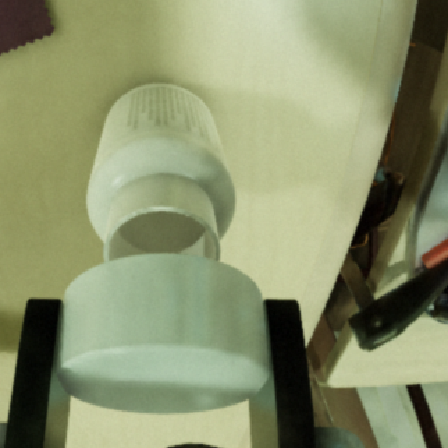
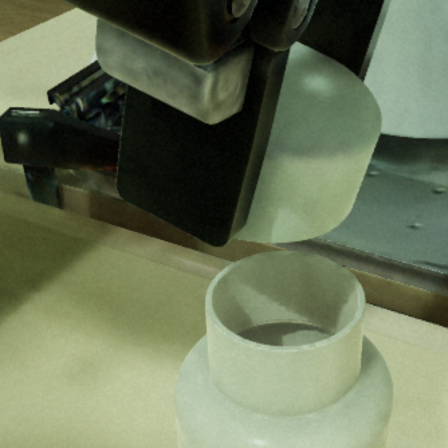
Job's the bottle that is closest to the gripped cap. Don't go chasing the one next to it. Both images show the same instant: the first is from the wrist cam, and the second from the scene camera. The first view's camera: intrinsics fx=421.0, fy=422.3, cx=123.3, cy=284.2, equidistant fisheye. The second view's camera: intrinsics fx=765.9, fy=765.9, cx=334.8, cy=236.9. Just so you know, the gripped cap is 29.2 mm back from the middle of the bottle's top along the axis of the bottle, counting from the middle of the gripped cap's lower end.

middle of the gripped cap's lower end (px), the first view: [162, 310]
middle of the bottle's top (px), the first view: [161, 256]
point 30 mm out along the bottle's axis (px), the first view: [162, 337]
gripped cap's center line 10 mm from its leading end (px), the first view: [162, 351]
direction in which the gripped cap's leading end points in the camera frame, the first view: [0.05, -0.86, 0.52]
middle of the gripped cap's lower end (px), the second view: [245, 166]
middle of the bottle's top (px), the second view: [285, 296]
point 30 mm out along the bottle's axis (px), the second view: [287, 172]
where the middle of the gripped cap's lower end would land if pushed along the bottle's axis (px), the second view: [248, 285]
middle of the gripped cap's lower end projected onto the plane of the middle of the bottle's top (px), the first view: [162, 231]
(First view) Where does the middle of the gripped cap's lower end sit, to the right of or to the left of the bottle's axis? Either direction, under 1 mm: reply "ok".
ok
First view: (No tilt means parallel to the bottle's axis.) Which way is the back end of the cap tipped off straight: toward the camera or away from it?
The back end is tipped away from the camera.
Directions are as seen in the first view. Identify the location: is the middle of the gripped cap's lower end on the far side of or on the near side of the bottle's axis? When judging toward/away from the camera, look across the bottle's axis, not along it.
near side
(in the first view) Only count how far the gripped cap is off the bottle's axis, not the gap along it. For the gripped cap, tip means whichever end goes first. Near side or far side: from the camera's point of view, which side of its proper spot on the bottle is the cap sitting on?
Near side
